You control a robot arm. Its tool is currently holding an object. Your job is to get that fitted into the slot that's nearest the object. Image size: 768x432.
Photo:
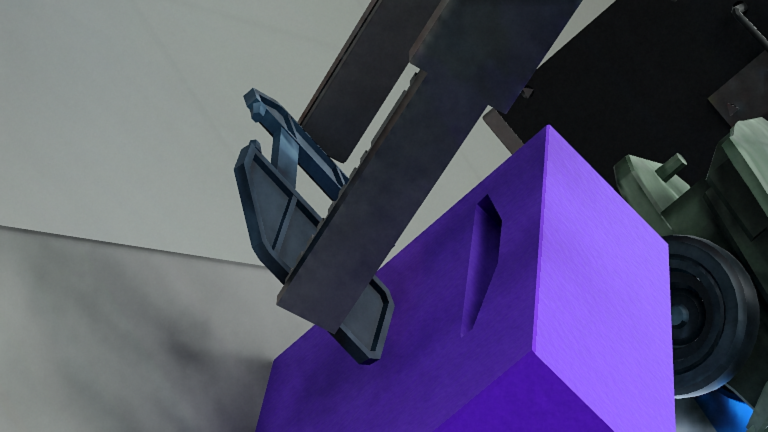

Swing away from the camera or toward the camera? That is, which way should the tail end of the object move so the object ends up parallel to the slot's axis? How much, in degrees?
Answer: away, 7°
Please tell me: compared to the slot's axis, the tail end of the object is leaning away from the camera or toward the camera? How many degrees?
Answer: toward, 7°
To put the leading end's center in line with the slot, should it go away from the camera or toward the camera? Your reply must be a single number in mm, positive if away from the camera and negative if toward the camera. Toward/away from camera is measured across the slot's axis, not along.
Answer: -11.6
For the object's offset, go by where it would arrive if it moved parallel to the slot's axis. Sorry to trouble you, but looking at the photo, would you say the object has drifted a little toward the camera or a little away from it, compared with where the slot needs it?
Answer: away
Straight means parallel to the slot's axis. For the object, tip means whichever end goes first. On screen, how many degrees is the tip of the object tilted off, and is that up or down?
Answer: 3°, down
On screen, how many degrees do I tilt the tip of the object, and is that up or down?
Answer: 3°, up
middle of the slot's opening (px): (484, 254)
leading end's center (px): (383, 283)
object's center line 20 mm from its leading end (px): (318, 214)
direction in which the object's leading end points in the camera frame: [0.64, 0.69, 0.34]
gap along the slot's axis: 7.5 mm
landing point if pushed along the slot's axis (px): (409, 308)
